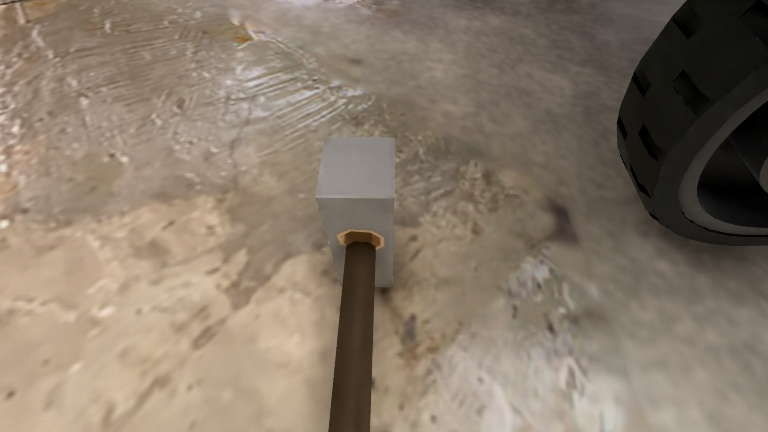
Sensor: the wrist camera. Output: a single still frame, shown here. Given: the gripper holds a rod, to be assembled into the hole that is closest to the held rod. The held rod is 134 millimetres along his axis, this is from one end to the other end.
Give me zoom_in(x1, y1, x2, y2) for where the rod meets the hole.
zoom_in(270, 190, 440, 360)
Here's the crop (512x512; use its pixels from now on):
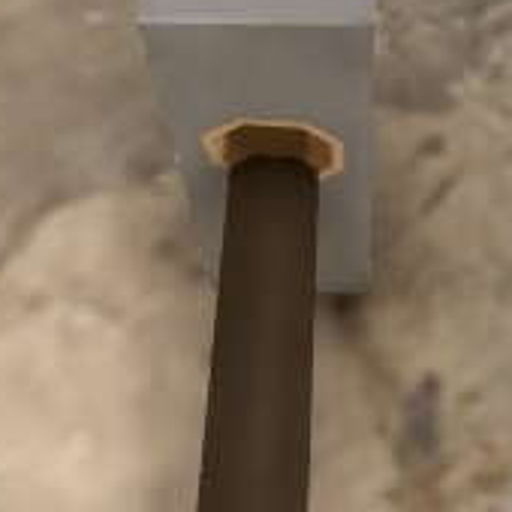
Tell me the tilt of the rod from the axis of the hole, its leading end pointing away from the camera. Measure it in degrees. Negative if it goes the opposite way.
4.0
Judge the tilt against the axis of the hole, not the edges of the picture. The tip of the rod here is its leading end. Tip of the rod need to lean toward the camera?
Yes
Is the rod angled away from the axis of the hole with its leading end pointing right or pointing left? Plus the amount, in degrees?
0.3° left
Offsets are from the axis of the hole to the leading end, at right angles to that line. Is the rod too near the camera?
No
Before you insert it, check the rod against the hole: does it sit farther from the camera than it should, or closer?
Farther
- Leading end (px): [274, 176]
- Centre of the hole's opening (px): [273, 153]
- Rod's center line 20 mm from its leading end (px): [265, 322]
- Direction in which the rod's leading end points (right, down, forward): [0.02, -0.78, 0.62]
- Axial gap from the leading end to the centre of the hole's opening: 0.0004 m
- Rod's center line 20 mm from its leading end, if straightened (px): [264, 327]
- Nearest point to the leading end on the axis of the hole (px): [273, 156]
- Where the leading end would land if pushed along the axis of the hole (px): [275, 173]
